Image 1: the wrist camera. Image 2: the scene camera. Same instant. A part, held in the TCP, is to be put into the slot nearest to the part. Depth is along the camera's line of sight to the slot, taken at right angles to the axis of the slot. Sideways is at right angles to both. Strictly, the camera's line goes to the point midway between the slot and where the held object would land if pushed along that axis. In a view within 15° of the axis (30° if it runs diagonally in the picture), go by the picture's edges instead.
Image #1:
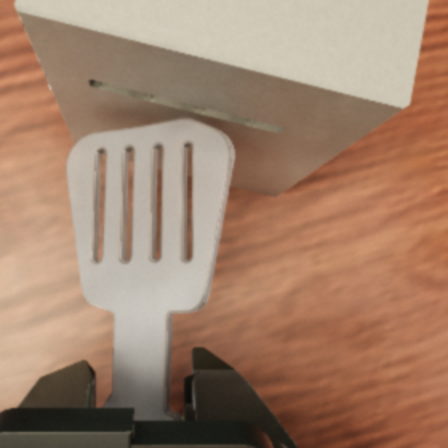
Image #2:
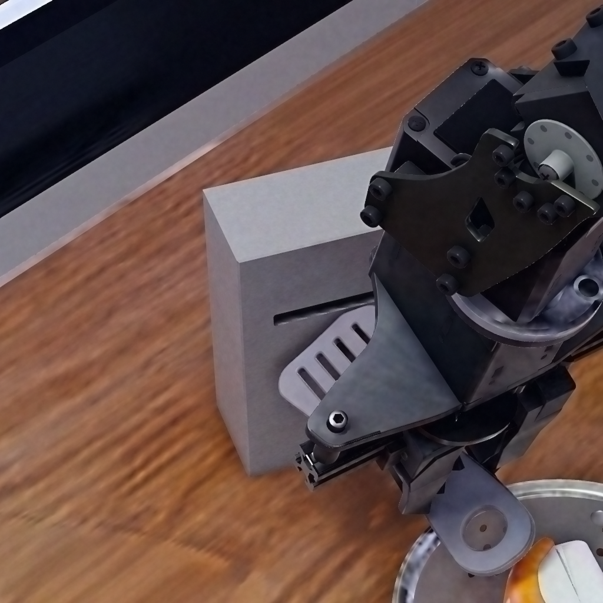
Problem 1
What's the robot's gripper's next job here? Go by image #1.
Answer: Tilt the part's rear end 12 deg left, pivoting on its leading end. Roll it 26 deg clockwise, as seen from its rear end. Shift the part 7.3 mm right and 8.6 mm towards the camera. Then slide it straight in.
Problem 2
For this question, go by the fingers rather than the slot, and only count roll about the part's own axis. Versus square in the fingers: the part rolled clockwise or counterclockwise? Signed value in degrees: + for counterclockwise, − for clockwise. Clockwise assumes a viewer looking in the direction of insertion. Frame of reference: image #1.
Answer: 25
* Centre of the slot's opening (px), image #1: [186, 107]
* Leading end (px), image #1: [146, 122]
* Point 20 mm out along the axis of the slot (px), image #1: [163, 201]
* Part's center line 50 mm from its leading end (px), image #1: [140, 359]
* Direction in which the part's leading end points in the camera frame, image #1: [0.02, -0.99, 0.13]
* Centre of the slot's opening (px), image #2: [338, 304]
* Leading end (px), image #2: [318, 337]
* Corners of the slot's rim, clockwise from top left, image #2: [273, 315], [403, 283], [402, 294], [273, 326]
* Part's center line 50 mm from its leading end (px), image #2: [411, 443]
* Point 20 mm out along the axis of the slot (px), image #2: [362, 349]
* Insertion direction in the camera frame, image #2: [-0.32, -0.64, 0.70]
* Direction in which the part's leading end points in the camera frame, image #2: [-0.52, -0.58, 0.62]
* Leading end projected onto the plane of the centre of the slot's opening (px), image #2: [314, 331]
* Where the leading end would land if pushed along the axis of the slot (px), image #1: [149, 110]
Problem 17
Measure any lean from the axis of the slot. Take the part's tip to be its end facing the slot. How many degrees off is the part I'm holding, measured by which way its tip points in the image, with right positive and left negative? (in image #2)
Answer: -11°
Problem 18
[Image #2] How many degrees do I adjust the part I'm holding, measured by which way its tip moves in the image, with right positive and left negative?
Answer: 11°
